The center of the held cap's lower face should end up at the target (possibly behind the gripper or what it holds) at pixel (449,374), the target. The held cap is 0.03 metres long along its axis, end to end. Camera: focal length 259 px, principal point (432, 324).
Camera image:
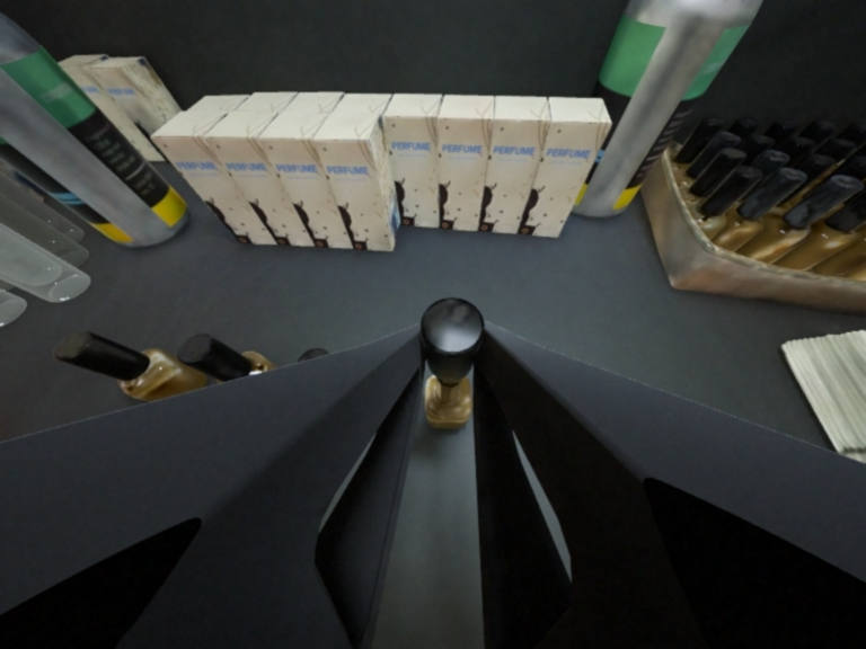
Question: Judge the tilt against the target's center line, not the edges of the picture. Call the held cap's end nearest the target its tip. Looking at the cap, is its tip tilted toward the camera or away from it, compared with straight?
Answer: away

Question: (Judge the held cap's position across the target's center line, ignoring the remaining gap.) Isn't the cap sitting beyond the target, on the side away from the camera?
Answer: No
